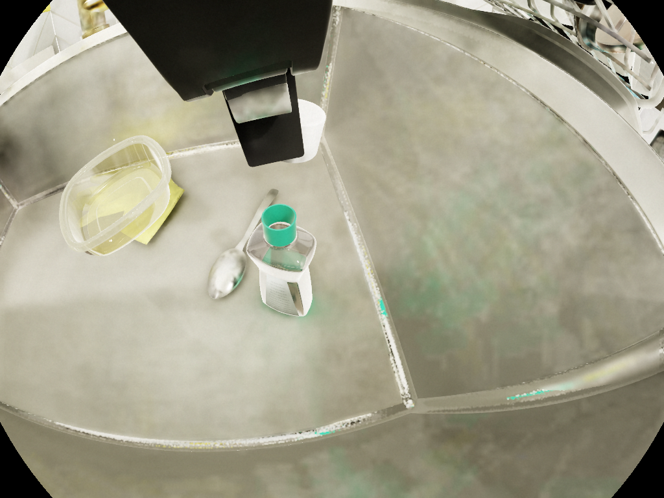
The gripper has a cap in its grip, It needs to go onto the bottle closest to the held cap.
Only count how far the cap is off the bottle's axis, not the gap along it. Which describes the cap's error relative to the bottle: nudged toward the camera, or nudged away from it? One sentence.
It's nudged toward the camera.
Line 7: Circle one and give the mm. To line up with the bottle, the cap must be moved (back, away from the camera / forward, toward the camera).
Back, away from the camera, 2 mm
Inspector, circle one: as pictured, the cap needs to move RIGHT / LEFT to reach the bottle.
Left
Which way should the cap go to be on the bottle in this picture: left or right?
left
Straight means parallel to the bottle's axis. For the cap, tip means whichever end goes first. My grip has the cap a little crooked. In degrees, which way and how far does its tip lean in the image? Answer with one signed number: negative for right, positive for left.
7°
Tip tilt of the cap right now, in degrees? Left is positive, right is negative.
+7°
